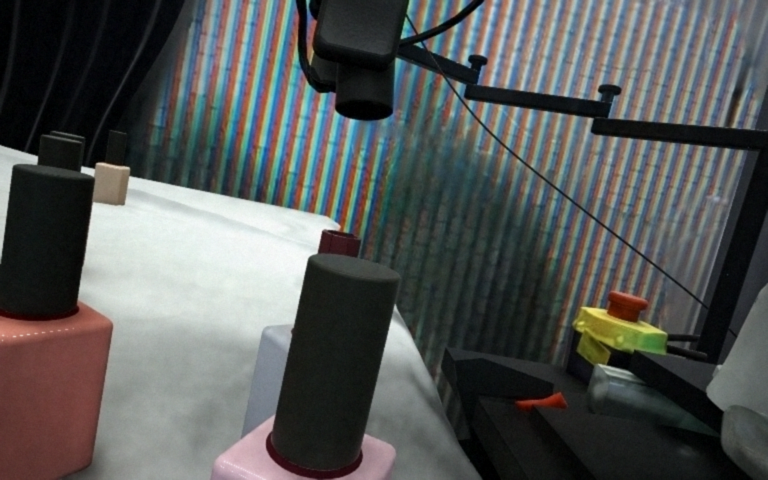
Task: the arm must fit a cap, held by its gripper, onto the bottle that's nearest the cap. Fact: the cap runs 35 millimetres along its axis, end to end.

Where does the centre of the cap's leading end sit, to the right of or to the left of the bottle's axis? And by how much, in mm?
1 mm left
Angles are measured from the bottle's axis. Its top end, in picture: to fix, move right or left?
right
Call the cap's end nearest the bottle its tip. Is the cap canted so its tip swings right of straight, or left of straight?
Right
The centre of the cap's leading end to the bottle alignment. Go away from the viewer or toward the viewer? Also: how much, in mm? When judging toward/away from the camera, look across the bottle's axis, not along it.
Hard to tell from this view: probably between 5 mm toward and 5 mm away. I'd look again from closer, or from another side.
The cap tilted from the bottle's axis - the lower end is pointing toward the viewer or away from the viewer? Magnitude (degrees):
12.9° toward
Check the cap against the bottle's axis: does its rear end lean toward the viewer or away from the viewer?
Away
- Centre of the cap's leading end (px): (364, 111)
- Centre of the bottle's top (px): (342, 234)
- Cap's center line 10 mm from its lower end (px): (365, 77)
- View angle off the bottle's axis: 82.2°
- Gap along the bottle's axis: 37 mm
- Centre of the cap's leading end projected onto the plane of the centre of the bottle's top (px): (337, 233)
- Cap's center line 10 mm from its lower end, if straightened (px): (371, 76)
